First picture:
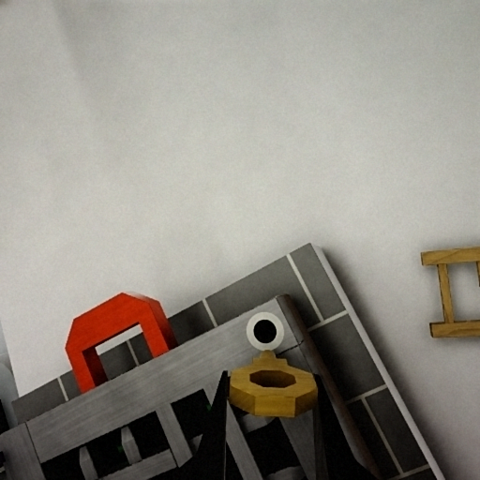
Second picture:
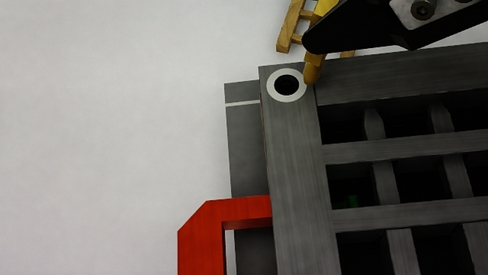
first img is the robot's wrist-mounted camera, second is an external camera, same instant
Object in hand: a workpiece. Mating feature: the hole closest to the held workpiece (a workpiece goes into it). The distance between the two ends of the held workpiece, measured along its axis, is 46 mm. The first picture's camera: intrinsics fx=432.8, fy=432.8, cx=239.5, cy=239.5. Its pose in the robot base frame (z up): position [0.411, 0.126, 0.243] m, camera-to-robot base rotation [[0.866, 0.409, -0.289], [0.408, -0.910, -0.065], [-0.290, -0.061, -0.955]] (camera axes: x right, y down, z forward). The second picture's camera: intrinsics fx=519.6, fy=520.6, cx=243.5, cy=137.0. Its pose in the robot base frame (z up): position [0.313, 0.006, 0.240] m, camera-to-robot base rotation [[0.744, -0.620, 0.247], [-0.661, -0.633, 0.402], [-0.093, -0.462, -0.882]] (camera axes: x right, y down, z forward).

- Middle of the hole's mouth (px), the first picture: (264,331)
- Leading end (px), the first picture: (267,354)
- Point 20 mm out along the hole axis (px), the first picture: (251,339)
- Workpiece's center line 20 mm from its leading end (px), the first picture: (270,373)
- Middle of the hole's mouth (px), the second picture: (286,84)
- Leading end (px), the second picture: (308,82)
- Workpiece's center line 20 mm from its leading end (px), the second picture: (321,40)
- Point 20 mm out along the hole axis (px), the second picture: (285,52)
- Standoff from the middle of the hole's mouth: 0.34 cm
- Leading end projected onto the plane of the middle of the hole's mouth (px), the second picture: (308,87)
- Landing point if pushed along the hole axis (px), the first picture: (269,352)
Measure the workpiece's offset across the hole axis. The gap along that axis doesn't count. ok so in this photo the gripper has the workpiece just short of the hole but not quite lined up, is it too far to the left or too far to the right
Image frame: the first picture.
too far to the right
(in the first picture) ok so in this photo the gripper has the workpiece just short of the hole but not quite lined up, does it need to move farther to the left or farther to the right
farther to the left
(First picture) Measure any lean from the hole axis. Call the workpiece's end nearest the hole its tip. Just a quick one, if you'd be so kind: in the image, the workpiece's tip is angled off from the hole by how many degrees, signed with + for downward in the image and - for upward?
-7°
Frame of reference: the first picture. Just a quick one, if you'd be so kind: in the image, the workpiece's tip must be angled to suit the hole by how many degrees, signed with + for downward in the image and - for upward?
+7°
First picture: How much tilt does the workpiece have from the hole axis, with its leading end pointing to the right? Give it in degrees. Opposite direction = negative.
-16
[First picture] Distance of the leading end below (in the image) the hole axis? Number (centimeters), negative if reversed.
0.80
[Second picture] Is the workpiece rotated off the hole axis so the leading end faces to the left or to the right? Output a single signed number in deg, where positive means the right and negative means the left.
-12
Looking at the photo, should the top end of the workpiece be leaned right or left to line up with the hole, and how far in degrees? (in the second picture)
Left, 12°
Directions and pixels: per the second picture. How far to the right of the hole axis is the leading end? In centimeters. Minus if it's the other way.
0.81
